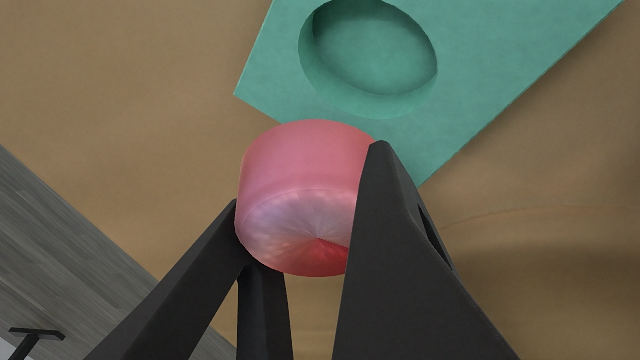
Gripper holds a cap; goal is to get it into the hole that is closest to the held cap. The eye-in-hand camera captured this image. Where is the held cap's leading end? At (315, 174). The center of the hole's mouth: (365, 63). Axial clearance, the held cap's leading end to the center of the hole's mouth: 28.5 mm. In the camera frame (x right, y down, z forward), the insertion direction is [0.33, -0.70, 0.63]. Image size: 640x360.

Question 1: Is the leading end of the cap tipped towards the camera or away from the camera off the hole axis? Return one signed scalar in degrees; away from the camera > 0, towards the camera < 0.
7

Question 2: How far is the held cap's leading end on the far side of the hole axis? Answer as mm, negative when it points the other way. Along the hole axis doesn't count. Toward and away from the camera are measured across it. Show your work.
Leading end at (315, 174), hole at (365, 63)
Gap along the axis ≈ 28.5 mm
Pushed straight in, it lands at (353, 96)
Its miss has a component of 34.7 px away from the camera
Scale that way ≈ 3.21 px/mm
Offset = 34.7 / 3.21 = 10.8 mm
=> 10.8

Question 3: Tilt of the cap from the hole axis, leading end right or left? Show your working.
Leading end at (315, 174)
10 mm back along its center line: (315, 210)
If it were straight, that would be at (299, 208)
The difference has a component of 15.9 px right
At about 4.84 px/mm, that's 15.9 / 4.84 = 3.3 mm
Its tail end leans asin(3.3 / 10) = 19° that way, so its leading end points left
=> left
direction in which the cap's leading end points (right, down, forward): [-0.02, -0.74, 0.67]
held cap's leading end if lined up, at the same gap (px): (326, 142)
